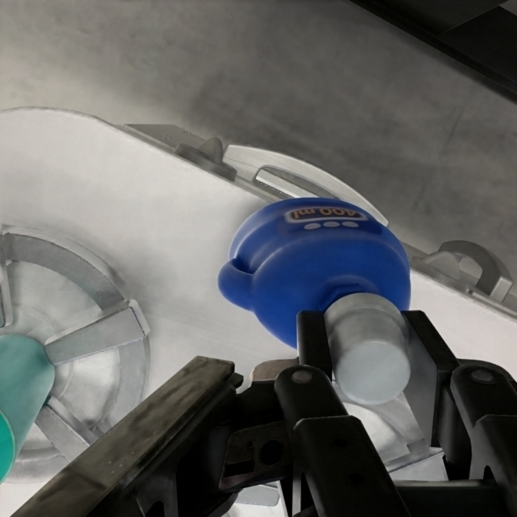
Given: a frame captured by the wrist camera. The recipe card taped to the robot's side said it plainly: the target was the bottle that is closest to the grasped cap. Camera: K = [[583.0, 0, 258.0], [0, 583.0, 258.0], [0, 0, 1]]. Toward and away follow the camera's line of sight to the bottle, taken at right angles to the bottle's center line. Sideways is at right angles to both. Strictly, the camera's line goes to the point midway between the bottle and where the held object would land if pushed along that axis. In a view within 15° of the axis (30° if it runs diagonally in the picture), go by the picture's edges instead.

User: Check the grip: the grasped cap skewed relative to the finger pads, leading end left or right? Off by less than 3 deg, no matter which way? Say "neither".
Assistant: neither

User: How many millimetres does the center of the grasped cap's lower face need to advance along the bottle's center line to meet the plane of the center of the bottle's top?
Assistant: 10.4 mm

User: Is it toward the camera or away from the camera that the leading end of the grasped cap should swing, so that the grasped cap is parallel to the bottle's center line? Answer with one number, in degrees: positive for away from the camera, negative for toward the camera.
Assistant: +3

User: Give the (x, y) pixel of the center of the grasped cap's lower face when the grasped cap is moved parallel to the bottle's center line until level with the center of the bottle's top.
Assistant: x=354, y=320

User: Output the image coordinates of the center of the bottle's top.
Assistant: x=353, y=320

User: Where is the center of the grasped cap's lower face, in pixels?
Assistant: x=361, y=331

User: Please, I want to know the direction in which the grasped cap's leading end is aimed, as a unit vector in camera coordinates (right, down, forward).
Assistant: [0.05, -0.33, 0.94]

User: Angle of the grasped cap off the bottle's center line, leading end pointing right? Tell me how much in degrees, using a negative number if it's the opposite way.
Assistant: +7

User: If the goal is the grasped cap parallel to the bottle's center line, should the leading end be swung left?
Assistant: yes

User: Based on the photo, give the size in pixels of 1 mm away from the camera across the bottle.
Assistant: 3.1

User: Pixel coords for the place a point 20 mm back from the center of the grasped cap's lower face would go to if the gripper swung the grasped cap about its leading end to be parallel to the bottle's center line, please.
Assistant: x=377, y=358

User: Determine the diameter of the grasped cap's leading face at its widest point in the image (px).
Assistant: 87 px

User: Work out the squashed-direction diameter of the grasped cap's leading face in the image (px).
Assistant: 77 px
